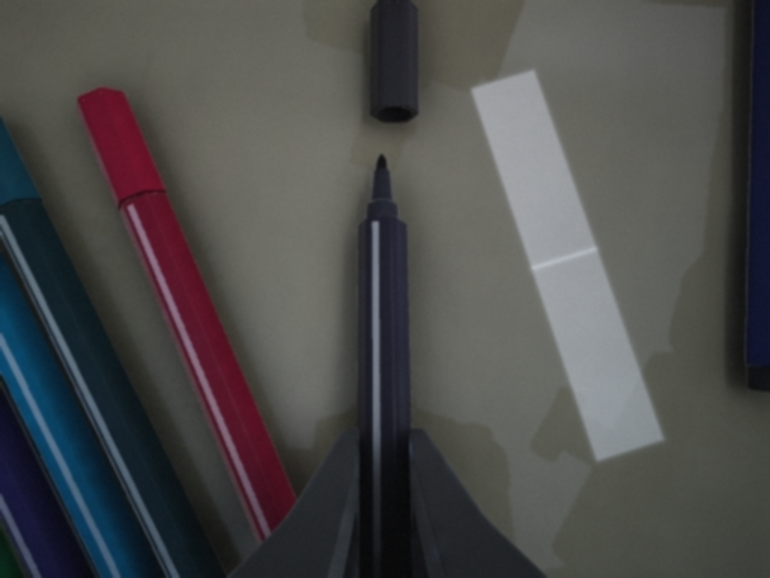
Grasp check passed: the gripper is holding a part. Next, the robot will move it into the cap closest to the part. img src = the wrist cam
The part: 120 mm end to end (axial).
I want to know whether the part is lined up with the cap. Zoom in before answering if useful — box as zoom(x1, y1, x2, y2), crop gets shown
zoom(310, 40, 530, 260)
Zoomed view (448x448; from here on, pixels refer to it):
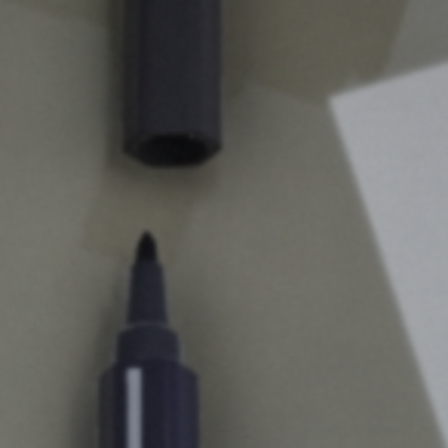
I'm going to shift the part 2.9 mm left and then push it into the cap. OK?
No. That move goes the wrong way. Swing the part's tail end 10° away from the camera, pivoting on its leading end. Move the part 2.9 mm right. Then push it straight in.
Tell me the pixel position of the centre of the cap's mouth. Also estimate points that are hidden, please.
(172, 150)
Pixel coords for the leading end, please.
(146, 231)
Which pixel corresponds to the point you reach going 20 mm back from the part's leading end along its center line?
(148, 395)
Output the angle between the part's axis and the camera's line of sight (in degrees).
60°
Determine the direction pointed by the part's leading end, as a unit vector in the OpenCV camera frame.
[-0.01, -0.96, 0.28]
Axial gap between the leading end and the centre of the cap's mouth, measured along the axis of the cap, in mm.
9.6 mm
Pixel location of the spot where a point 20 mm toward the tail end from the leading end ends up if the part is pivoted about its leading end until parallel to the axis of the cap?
(145, 404)
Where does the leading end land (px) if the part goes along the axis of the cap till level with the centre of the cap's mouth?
(146, 149)
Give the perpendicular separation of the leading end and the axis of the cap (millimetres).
2.9 mm
